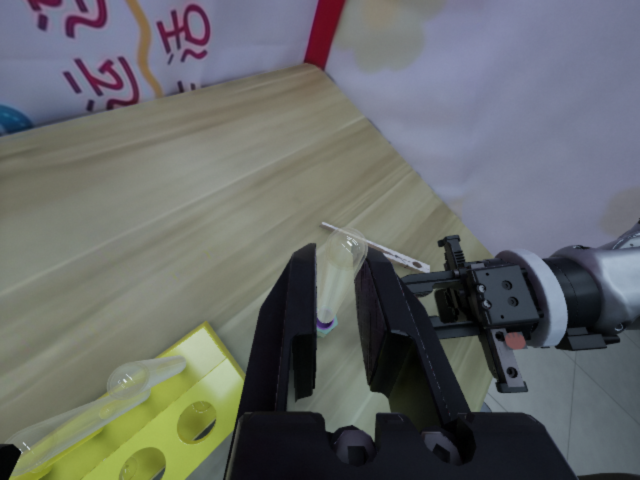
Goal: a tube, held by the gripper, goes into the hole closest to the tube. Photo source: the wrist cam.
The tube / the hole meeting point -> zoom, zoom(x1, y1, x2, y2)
zoom(270, 250, 370, 350)
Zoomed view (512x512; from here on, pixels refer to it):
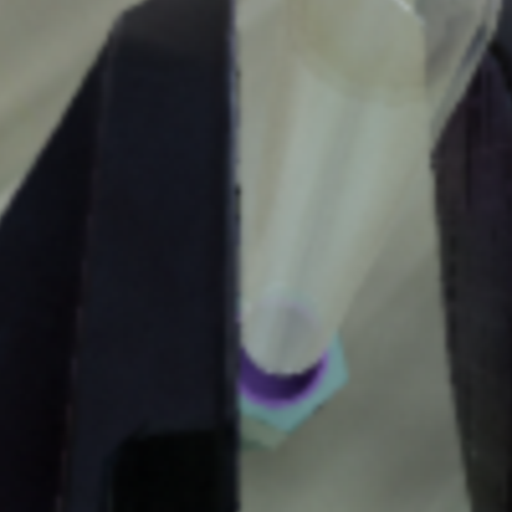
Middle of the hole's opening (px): [276, 352]
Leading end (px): [284, 327]
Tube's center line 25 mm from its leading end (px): [292, 302]
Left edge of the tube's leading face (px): [239, 327]
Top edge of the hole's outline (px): [275, 304]
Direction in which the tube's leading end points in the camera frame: [-0.03, 0.42, 0.91]
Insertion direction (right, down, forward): [-0.04, 0.40, 0.91]
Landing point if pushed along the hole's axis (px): [279, 341]
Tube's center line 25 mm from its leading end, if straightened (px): [294, 305]

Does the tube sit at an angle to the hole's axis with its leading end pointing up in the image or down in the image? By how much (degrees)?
1 degree down

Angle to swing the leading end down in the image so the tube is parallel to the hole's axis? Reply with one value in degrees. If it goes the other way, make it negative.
-1

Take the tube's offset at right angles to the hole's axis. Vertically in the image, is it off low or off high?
High

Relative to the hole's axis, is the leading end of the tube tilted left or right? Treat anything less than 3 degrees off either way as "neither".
neither
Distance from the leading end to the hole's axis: 2 mm
